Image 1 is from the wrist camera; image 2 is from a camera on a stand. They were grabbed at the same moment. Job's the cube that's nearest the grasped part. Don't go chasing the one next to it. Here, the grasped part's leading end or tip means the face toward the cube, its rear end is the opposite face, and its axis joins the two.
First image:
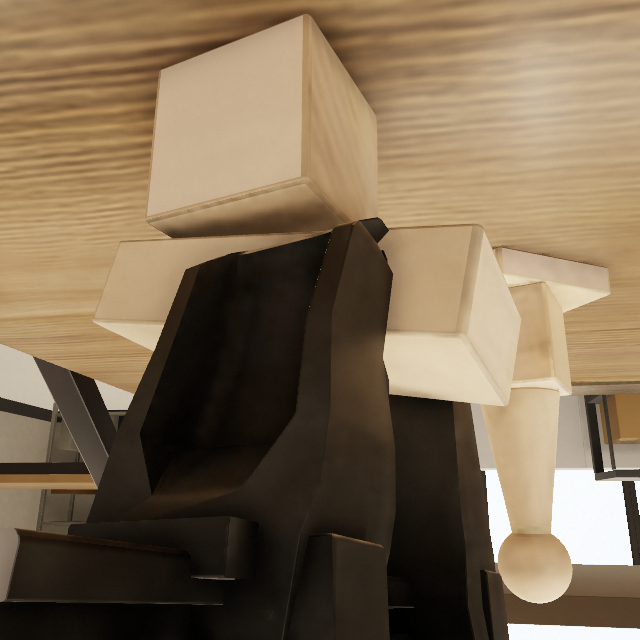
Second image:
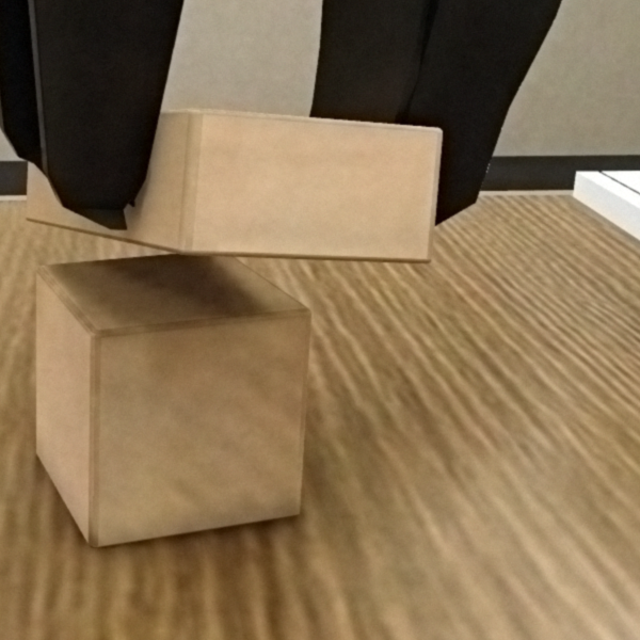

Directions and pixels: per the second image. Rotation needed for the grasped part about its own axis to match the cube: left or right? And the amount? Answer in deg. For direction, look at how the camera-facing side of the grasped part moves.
Left, 2°

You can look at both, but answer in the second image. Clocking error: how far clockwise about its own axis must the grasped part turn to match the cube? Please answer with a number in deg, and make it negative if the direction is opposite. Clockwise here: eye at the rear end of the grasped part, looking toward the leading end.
2

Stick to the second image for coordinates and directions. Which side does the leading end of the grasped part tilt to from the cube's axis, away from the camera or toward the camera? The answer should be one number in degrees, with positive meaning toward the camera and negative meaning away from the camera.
12

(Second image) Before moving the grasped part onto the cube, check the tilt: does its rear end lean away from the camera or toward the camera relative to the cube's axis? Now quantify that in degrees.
Away, 12°

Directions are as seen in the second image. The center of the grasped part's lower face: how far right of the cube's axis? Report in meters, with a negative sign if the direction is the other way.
0.0039

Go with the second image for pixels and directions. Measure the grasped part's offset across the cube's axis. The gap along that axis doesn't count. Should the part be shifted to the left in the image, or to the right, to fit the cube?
It should be shifted to the left.

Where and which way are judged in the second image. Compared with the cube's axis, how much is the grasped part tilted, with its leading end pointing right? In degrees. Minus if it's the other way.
-3

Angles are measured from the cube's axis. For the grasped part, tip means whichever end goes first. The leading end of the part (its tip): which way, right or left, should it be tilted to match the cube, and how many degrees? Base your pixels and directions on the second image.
Right, 3°

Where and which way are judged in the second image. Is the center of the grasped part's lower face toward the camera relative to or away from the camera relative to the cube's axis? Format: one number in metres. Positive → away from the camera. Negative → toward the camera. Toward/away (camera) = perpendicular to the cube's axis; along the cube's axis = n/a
-0.0084

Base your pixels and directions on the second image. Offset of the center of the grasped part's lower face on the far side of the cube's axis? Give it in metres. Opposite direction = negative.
-0.0084

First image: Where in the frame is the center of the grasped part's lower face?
(313, 277)

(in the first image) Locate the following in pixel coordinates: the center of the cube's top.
(267, 239)

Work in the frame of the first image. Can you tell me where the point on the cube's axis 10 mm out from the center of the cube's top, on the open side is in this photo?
(265, 294)

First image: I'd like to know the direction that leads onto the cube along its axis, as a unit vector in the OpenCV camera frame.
[0.01, -0.95, 0.30]

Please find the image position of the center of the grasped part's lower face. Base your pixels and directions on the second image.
(196, 239)

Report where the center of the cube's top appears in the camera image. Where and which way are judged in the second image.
(166, 285)

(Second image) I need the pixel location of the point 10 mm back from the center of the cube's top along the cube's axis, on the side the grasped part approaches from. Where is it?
(166, 212)

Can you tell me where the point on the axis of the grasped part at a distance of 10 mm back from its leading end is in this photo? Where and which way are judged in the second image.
(202, 157)

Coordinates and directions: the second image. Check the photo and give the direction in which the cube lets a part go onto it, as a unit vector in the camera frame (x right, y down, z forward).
[0.01, 0.93, 0.35]

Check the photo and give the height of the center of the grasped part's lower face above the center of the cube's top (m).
0.0087 m

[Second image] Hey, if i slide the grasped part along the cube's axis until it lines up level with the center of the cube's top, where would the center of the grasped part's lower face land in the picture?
(195, 305)

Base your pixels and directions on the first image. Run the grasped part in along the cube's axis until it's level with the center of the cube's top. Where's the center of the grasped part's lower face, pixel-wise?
(314, 227)

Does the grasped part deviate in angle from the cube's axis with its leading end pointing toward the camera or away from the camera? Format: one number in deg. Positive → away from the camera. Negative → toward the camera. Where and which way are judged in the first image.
1

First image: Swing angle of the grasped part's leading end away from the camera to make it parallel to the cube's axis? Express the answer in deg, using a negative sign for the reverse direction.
-1
